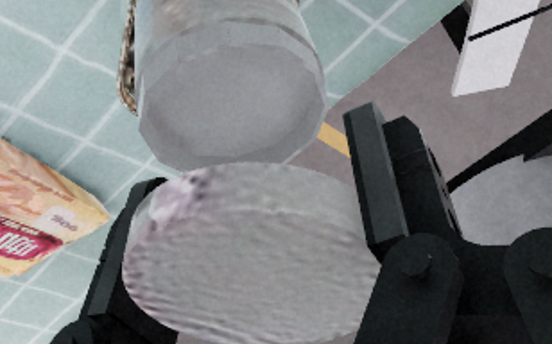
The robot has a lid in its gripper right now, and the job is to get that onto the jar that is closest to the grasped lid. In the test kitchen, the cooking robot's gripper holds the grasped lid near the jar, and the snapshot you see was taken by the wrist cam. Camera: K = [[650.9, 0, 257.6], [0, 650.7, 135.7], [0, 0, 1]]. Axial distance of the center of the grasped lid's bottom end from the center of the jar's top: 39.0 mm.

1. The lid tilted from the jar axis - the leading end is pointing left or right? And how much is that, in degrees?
Right, 11.8°
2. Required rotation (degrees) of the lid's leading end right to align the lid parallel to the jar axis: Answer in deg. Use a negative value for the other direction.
-11.8
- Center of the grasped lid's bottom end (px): (259,244)
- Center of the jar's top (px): (235,118)
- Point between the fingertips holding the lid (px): (265,174)
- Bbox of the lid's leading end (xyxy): [130, 161, 389, 306]
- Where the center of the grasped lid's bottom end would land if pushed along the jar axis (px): (234,117)
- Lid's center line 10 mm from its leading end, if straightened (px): (267,285)
